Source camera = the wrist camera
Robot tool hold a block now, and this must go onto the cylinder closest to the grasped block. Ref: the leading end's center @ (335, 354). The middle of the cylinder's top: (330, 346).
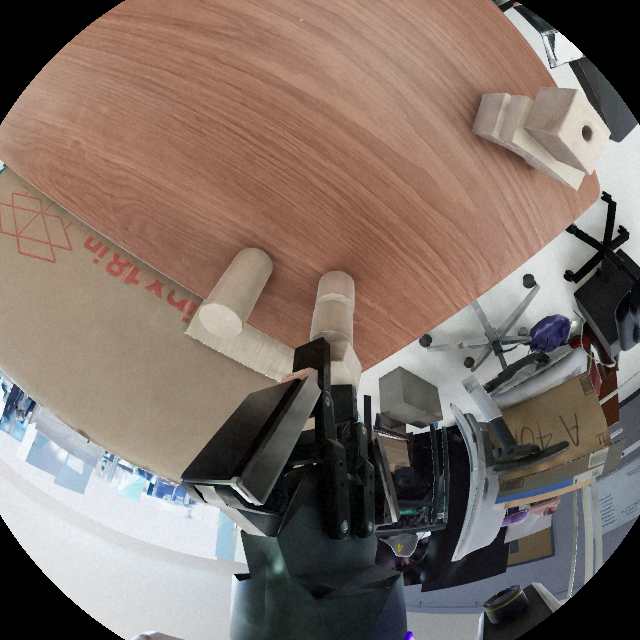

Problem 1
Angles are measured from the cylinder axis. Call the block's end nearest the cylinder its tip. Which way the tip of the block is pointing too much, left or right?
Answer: It points too much to the right.
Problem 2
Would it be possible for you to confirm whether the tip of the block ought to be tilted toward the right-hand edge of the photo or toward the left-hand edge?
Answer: It ought to be tilted toward the left-hand edge.
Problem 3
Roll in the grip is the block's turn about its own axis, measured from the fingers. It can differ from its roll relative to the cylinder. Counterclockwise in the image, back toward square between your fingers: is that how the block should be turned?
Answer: Yes
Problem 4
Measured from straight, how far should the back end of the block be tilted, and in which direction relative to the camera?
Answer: 7°, toward the camera
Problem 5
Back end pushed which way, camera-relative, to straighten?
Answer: Toward the camera.
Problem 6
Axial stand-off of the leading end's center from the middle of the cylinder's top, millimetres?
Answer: 6 mm
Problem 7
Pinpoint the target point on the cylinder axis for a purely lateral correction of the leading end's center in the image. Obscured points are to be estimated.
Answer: (330, 353)
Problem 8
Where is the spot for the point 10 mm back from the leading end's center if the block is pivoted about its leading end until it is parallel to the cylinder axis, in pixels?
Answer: (334, 367)
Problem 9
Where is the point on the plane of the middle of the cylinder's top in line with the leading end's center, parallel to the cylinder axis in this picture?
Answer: (335, 347)
